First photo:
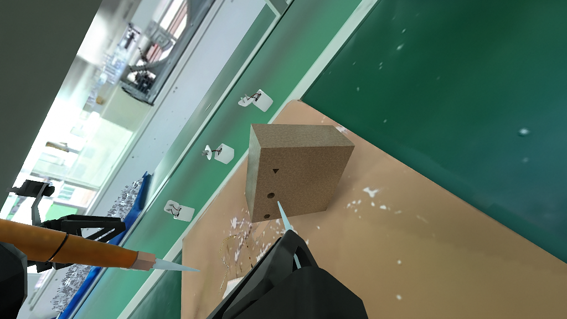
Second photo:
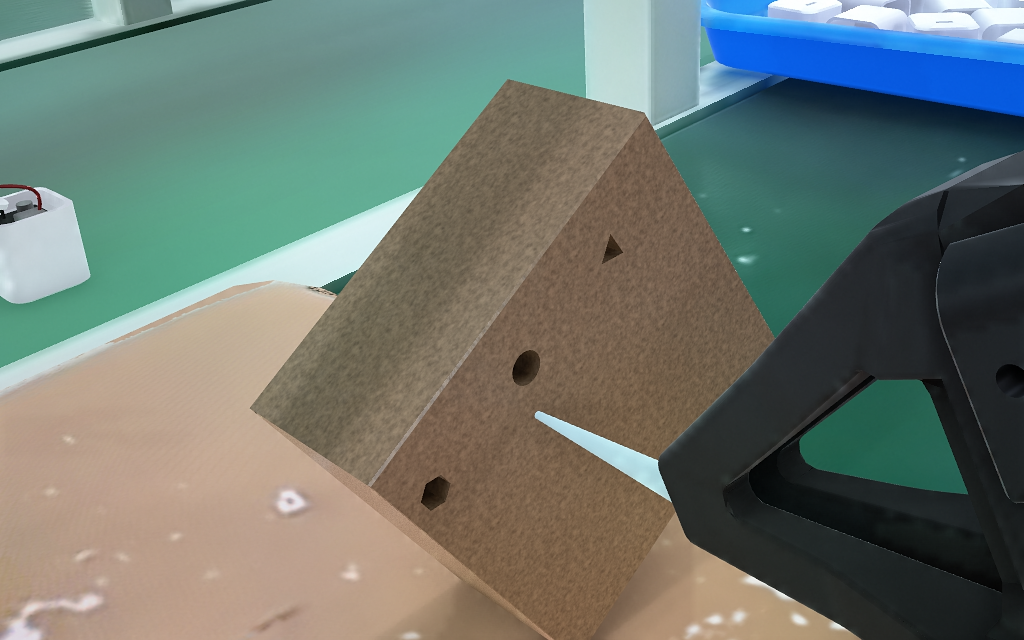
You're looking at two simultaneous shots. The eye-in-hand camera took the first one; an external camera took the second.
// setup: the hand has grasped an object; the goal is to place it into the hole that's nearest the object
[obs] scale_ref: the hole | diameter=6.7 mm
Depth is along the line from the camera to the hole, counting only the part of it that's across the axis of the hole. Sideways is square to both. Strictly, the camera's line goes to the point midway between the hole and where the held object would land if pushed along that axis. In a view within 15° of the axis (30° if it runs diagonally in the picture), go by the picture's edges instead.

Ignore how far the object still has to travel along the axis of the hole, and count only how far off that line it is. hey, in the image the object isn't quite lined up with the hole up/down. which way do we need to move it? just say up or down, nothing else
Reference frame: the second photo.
up
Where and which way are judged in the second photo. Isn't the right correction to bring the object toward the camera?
Yes
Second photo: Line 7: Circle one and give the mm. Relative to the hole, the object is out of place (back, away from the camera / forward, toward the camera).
Back, away from the camera, 4.8 mm
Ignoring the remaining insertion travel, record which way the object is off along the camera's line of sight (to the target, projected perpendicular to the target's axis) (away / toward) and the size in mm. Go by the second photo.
Away, 4.8 mm
